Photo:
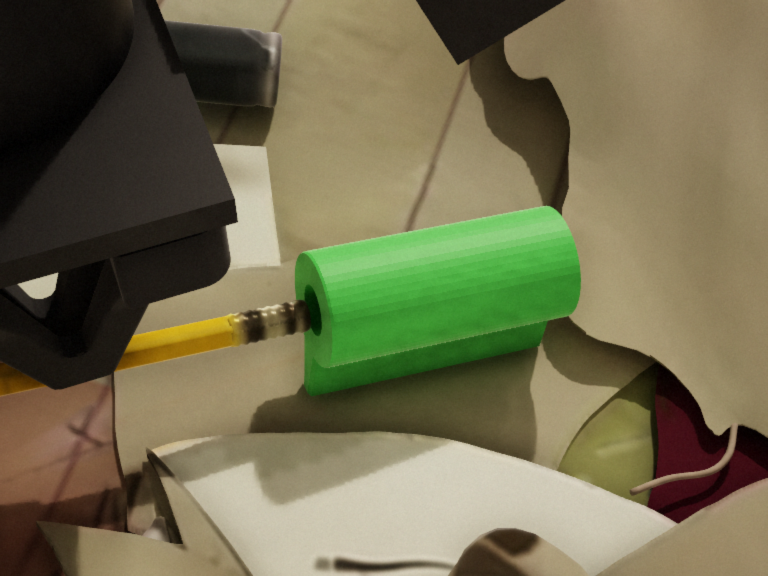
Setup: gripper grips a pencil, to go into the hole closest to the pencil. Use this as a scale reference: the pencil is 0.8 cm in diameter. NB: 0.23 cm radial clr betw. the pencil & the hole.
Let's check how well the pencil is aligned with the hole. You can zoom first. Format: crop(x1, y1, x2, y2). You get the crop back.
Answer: crop(200, 200, 380, 380)
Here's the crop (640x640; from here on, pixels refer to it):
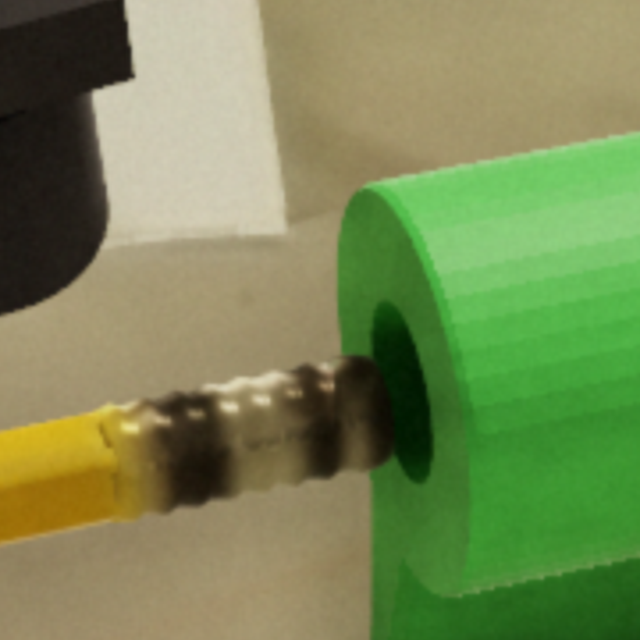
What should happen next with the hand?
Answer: It's lined up and straight, so guide it straight in.
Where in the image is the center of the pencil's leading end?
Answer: [378, 408]
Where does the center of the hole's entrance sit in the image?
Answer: [401, 392]
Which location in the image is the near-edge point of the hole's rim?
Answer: [426, 387]
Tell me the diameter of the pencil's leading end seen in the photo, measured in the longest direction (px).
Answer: 118
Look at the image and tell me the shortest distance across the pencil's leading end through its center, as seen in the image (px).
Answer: 30
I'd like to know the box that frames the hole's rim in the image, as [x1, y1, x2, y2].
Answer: [371, 299, 432, 485]
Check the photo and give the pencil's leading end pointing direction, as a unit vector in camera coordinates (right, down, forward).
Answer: [0.93, -0.20, 0.31]
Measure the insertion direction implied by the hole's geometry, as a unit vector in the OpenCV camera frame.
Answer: [0.93, -0.19, 0.31]
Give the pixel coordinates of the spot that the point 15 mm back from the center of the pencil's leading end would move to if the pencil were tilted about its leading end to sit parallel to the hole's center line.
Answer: [160, 452]
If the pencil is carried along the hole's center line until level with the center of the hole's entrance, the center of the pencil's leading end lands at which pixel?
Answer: [398, 404]
